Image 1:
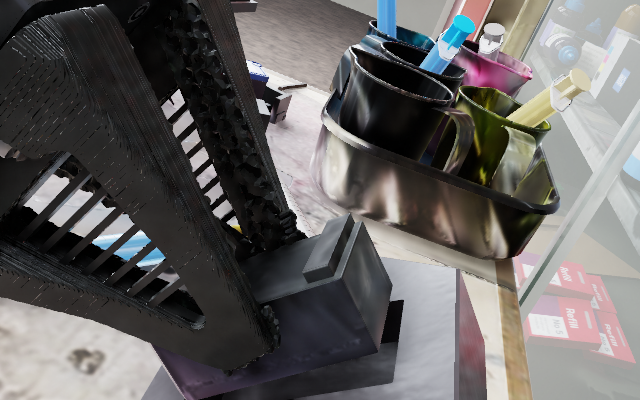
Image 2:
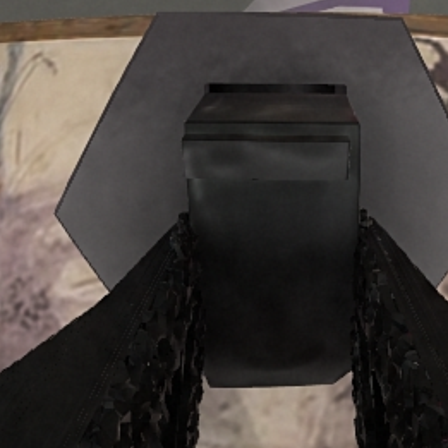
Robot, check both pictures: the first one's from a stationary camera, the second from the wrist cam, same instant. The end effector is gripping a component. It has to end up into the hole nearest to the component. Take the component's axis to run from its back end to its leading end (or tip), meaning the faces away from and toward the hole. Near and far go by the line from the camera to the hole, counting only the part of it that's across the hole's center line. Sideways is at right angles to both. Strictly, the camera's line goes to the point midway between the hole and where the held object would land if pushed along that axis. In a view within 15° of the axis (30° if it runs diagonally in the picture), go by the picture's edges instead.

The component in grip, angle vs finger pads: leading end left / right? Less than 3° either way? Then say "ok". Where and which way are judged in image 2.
ok
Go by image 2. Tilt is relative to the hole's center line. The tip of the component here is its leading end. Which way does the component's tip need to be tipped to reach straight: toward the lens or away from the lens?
Away from the lens, by 4°.
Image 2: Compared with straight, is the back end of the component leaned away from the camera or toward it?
Away from the camera
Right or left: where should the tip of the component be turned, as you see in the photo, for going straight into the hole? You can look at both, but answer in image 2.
left
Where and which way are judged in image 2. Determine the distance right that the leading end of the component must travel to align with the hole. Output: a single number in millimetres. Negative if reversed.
0.0
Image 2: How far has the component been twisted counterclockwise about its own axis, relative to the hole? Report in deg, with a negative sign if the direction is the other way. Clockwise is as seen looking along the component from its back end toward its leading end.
1
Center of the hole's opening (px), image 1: (289, 356)
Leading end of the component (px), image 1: (283, 344)
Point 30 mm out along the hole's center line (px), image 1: (241, 262)
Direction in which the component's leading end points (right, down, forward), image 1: [0.42, 0.86, 0.29]
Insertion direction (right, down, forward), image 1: [0.36, 0.84, 0.39]
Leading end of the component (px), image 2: (279, 226)
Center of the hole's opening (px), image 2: (278, 218)
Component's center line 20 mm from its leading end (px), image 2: (277, 278)
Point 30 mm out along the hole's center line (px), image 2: (290, 286)
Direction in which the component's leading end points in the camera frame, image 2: [-0.01, -0.26, 0.97]
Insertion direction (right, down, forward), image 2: [-0.10, -0.18, 0.98]
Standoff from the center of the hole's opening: 4.1 mm
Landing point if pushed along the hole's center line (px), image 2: (278, 218)
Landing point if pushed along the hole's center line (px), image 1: (289, 356)
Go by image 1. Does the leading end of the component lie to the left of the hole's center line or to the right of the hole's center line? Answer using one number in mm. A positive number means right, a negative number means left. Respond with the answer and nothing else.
-0.1
